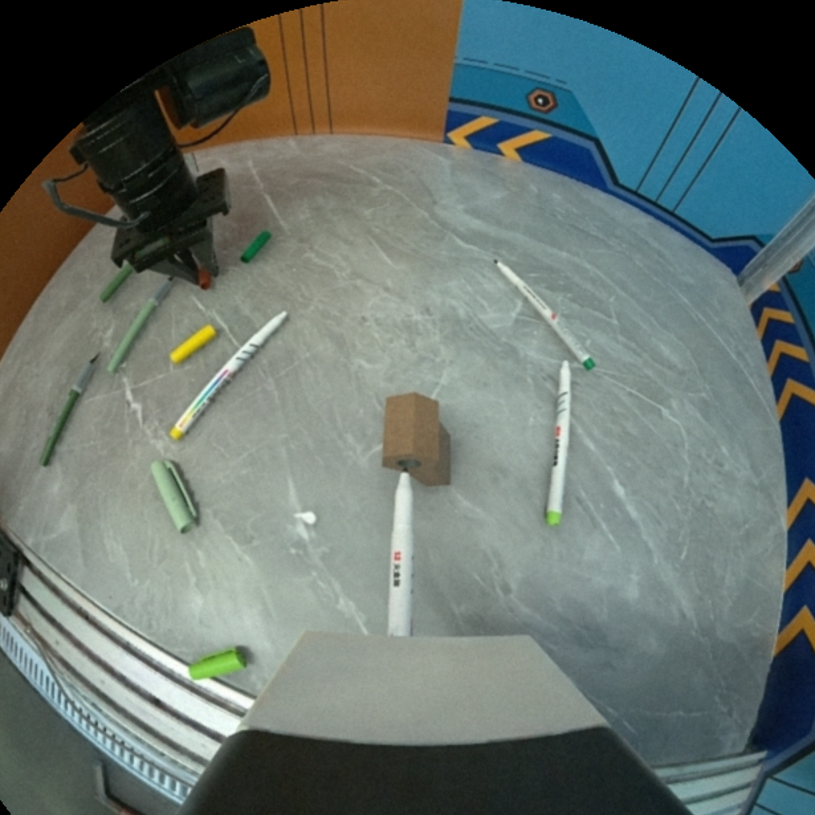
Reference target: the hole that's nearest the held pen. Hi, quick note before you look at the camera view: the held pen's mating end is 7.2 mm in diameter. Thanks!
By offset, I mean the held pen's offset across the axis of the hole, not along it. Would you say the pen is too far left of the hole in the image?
Yes

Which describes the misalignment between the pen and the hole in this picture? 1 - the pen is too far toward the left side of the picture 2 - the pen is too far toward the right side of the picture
1

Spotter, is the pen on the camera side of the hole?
Yes

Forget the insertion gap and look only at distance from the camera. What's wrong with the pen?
Too close to the camera.

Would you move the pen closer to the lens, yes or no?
No

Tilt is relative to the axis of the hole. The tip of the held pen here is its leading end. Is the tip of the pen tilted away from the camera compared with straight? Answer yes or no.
yes
